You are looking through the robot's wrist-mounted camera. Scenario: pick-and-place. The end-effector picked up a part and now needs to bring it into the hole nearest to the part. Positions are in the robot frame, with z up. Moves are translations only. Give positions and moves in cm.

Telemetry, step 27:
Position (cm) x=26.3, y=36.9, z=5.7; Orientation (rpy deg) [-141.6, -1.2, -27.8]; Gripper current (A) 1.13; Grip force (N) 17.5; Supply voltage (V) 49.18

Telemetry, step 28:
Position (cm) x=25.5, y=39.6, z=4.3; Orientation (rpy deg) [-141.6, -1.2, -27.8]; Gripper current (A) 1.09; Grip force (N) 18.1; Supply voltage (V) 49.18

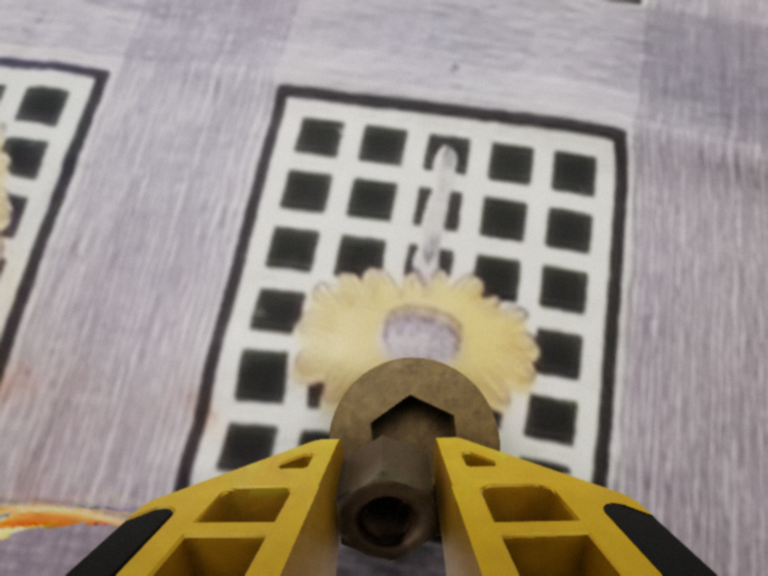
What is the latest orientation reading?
[-141.6, -1.2, -27.8]

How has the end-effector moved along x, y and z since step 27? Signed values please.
x=-0.8, y=2.7, z=-1.4
